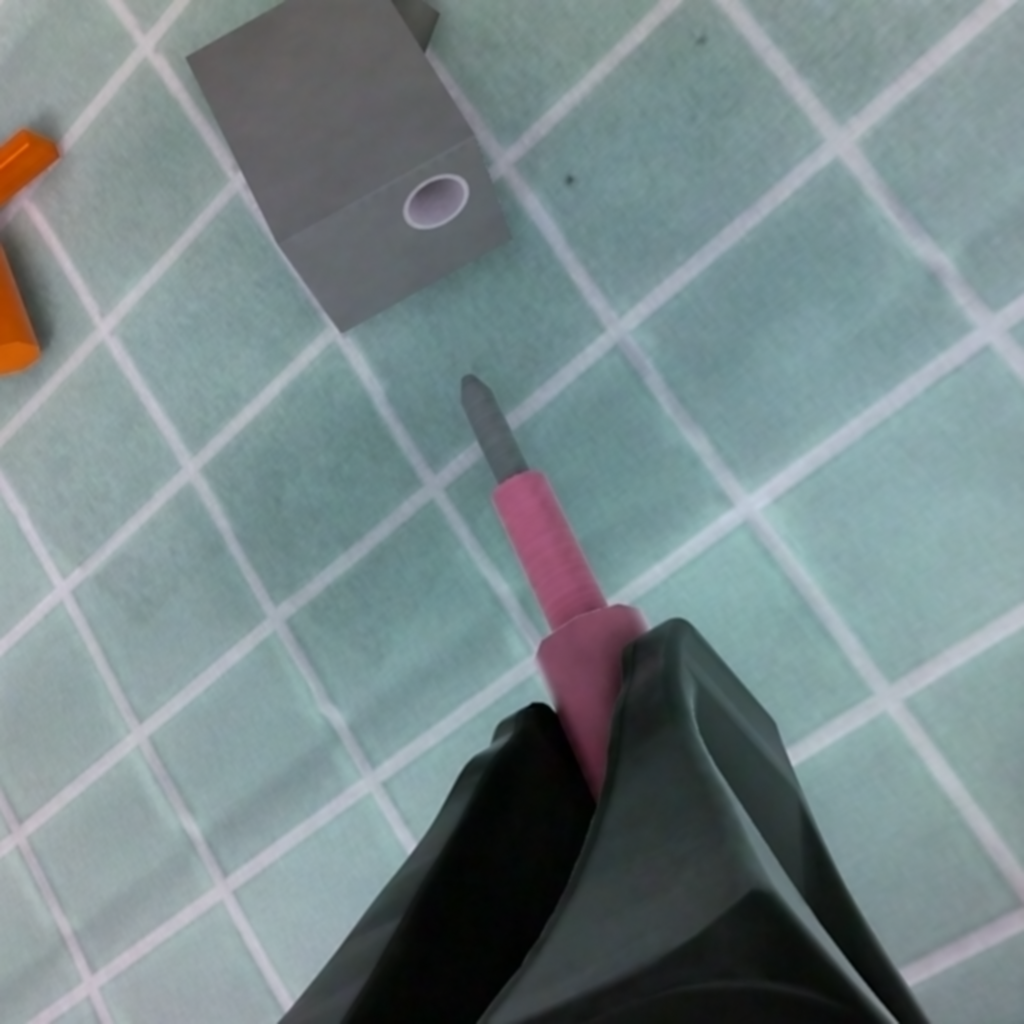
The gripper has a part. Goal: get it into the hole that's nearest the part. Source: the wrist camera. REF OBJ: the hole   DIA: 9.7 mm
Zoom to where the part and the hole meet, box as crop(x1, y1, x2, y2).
crop(100, 0, 600, 500)
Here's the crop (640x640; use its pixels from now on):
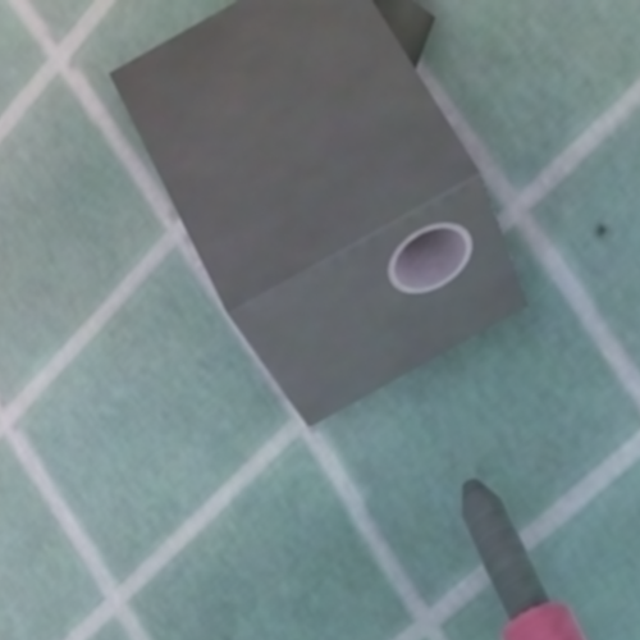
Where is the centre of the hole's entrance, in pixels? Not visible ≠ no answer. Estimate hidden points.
x=430, y=258
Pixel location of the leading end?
x=469, y=482
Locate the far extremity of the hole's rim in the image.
x=442, y=280
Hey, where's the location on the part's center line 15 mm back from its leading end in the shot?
x=520, y=590
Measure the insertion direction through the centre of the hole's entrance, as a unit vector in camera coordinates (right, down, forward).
[-0.43, -0.80, 0.41]
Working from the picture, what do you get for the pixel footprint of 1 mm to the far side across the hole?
5.3
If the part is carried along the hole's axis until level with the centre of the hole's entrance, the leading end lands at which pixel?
x=350, y=267
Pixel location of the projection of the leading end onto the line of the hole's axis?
x=552, y=467
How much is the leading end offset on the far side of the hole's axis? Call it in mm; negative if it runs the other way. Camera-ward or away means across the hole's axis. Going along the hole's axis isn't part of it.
-6.1
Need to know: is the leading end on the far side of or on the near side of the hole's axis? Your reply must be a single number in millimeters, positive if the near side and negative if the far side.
6.1
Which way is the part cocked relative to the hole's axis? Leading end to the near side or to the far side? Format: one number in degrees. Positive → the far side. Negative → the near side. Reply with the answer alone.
2
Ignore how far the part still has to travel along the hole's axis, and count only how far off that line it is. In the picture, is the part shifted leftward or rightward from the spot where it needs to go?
It's shifted leftward.
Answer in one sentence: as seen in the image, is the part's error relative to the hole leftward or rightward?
Its error is leftward.
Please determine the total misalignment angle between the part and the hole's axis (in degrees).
4
